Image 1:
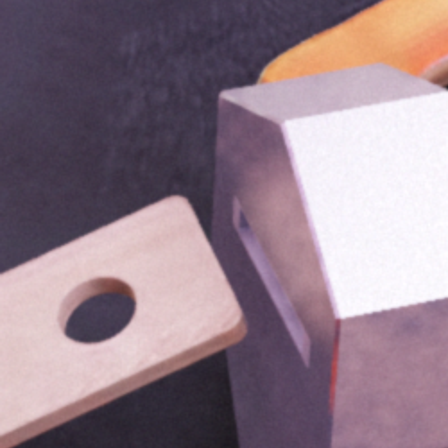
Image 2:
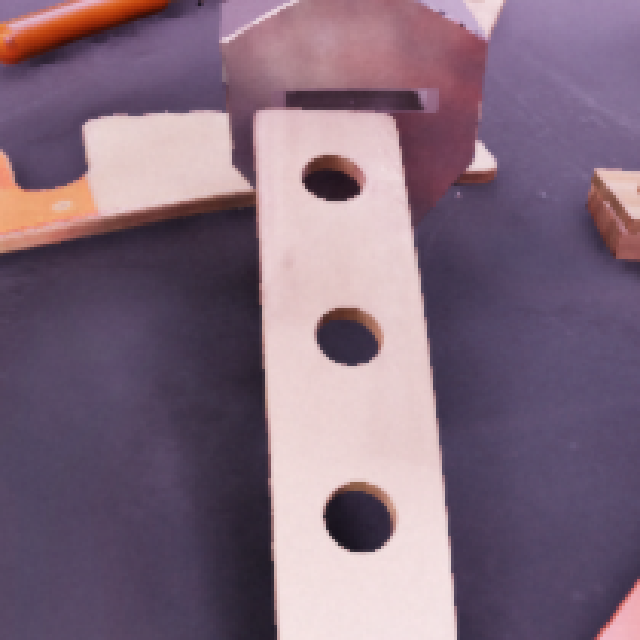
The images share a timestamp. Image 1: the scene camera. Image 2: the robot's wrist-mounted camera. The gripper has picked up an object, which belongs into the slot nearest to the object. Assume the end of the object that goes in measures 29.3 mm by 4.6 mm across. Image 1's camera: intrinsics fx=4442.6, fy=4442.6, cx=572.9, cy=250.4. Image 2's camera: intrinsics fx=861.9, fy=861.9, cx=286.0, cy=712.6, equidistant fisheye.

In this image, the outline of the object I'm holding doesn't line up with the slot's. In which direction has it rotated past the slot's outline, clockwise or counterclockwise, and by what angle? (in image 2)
Clockwise, 5°.
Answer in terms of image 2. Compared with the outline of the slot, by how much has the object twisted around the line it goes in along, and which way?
Clockwise, 5°.
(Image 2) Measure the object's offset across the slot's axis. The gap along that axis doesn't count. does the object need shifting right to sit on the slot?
yes
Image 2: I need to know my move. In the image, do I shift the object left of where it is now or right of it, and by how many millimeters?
Right of it, 7.4 mm
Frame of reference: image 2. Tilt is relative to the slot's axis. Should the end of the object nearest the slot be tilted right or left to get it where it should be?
left
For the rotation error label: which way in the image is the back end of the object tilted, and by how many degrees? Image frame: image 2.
Left, 4°
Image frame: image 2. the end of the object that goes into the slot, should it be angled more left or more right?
left
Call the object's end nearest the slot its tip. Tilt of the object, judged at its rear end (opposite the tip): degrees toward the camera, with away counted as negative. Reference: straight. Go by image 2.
-19°
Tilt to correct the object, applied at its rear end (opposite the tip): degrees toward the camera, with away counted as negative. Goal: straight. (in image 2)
19°
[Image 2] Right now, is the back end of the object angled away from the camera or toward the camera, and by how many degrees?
Away from the camera, 19 degrees
